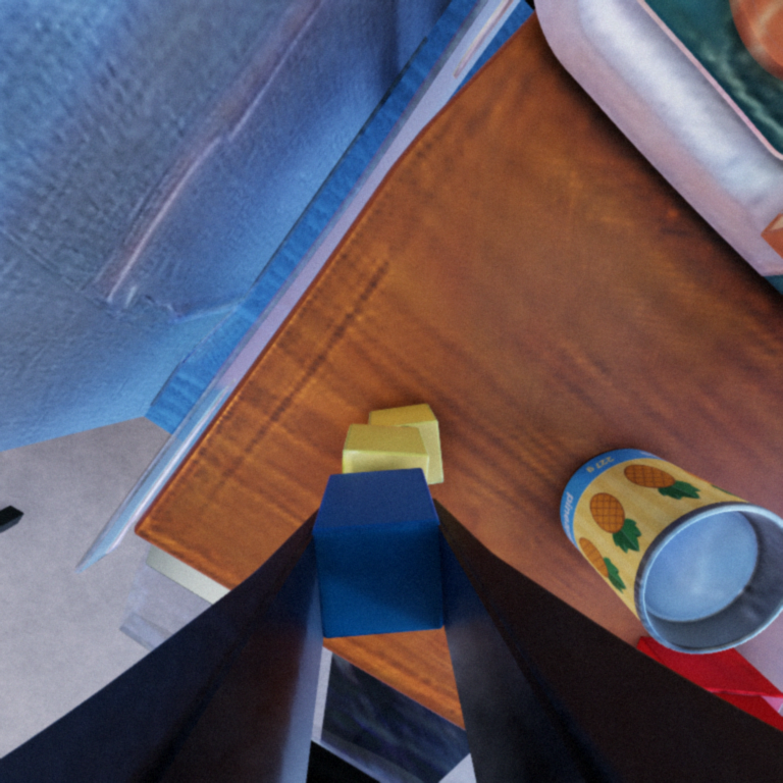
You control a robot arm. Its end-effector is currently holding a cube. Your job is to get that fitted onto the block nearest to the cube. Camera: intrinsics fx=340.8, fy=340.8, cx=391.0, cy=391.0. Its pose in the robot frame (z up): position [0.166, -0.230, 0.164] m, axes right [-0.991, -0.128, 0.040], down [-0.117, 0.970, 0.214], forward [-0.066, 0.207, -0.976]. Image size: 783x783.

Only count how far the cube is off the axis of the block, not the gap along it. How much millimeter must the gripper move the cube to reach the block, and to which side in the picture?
2 mm to the right
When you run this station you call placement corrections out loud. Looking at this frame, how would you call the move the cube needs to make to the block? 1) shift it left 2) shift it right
2
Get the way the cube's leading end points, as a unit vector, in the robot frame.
[0.00, 0.02, -1.00]
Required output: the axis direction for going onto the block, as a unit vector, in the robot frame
[0.00, 0.00, -1.00]
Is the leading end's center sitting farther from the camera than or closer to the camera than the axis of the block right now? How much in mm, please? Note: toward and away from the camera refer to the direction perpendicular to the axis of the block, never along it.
Farther, 2 mm
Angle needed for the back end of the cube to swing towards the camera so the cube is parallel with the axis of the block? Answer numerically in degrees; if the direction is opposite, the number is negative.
-1
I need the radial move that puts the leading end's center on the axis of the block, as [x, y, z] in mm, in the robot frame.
[-1.6, -2.0, 0.0]
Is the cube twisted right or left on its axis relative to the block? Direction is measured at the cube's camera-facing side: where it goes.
Left
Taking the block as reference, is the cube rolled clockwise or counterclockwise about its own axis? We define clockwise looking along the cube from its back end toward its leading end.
Counterclockwise
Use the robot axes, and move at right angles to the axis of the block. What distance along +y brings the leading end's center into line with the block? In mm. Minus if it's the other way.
-2
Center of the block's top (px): (384, 494)
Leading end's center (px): (379, 513)
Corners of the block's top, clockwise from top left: (342, 450), (430, 452), (424, 535), (340, 534)
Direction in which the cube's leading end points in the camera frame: [-0.04, -0.20, 0.98]
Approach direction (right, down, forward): [-0.04, -0.21, 0.98]
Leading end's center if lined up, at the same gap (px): (385, 508)
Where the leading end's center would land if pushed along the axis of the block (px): (379, 499)
